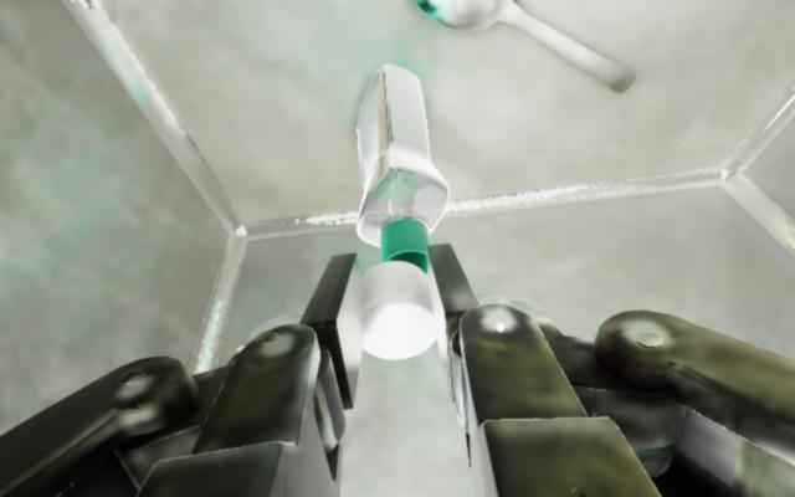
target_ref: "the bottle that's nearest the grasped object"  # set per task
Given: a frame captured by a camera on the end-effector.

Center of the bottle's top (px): [408, 266]
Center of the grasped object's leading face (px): [393, 290]
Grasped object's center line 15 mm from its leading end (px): [397, 325]
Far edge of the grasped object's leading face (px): [397, 315]
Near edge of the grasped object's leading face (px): [389, 261]
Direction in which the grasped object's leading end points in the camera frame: [-0.09, -0.56, 0.82]
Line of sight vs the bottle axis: 54.7°
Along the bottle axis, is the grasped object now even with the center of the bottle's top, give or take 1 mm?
No
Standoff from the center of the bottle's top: 17.7 mm
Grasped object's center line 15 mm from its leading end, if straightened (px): [397, 334]
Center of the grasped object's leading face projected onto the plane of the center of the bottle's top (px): [389, 247]
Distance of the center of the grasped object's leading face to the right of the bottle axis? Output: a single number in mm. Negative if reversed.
-6.0
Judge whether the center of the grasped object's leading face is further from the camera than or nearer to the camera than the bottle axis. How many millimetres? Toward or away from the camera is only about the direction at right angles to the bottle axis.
Nearer, 12.9 mm
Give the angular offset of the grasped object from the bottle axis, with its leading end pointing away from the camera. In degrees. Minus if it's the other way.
17.1
